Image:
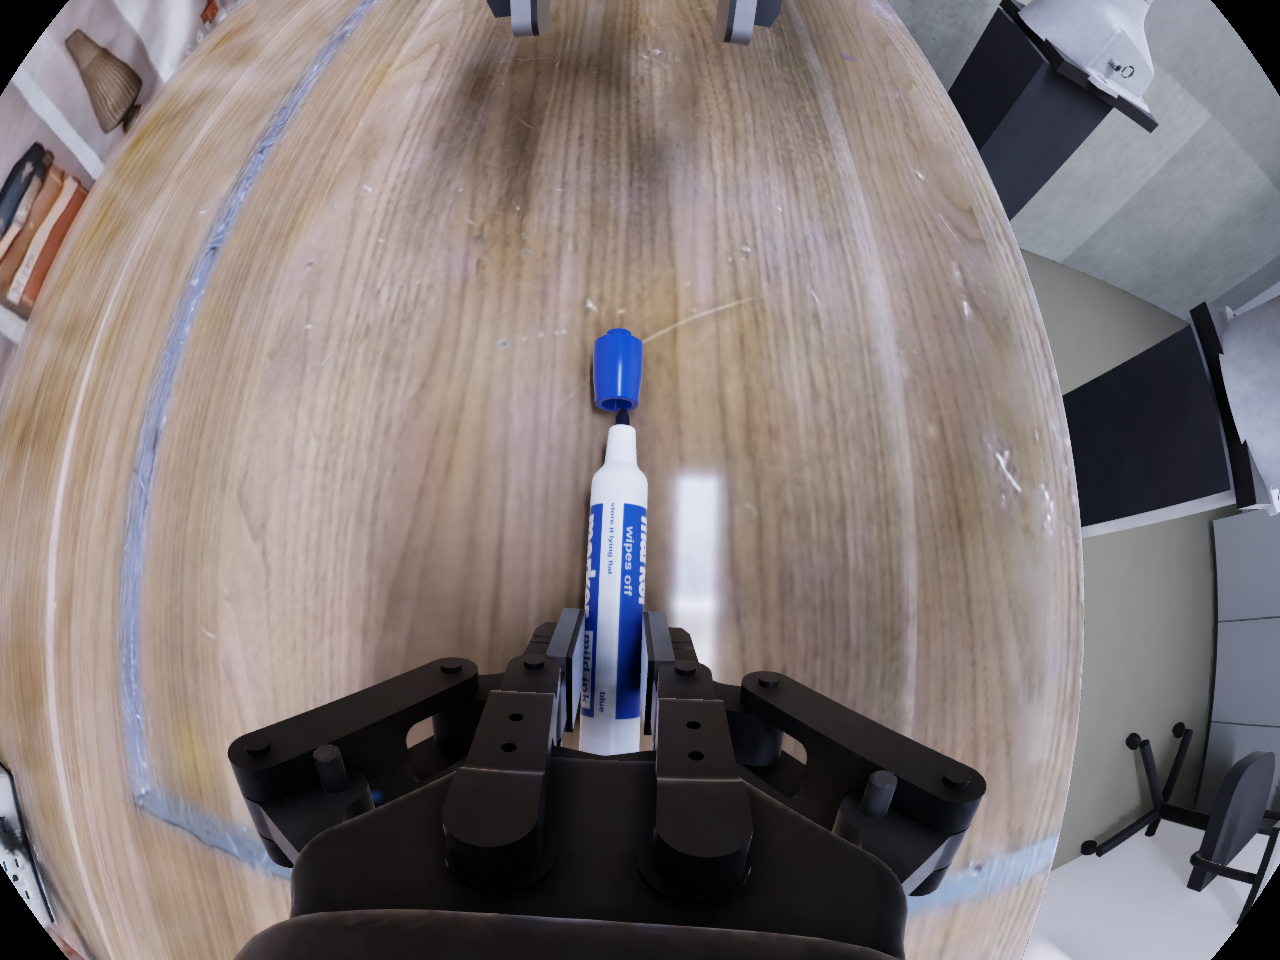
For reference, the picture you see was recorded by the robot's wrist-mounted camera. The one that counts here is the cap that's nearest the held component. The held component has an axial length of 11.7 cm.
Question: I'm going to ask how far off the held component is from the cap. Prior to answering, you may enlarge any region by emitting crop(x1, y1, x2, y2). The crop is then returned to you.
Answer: crop(560, 370, 700, 510)
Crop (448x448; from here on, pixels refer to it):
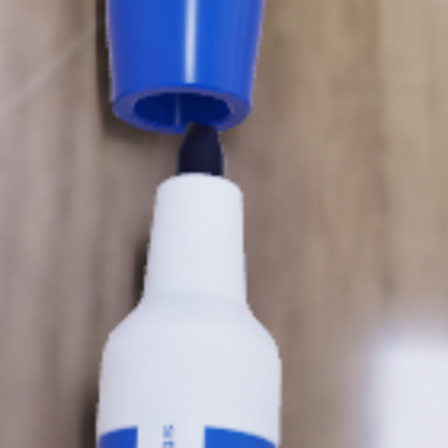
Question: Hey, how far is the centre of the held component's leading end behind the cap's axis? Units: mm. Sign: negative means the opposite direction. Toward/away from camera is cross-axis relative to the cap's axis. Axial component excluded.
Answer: -3.5
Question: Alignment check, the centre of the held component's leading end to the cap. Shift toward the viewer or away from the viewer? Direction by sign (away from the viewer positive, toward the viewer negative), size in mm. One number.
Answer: 3.5
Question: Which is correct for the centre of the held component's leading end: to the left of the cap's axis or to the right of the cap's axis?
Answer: right
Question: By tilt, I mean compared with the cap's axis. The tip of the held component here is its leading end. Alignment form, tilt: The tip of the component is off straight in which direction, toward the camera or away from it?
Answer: The tip is off straight by 4.3° away from the camera.
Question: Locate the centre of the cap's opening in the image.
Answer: (181, 111)
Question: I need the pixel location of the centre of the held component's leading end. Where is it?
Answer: (197, 117)
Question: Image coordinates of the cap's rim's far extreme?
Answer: (181, 128)
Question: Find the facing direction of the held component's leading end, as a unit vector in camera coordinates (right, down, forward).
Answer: [0.03, -0.96, 0.29]
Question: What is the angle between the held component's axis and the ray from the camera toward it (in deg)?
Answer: 64.9 deg
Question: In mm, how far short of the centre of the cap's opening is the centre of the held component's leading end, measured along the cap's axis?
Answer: 1.9 mm
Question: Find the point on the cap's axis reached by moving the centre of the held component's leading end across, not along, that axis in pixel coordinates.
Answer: (181, 128)
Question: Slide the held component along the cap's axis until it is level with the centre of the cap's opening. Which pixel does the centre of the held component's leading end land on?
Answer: (198, 100)
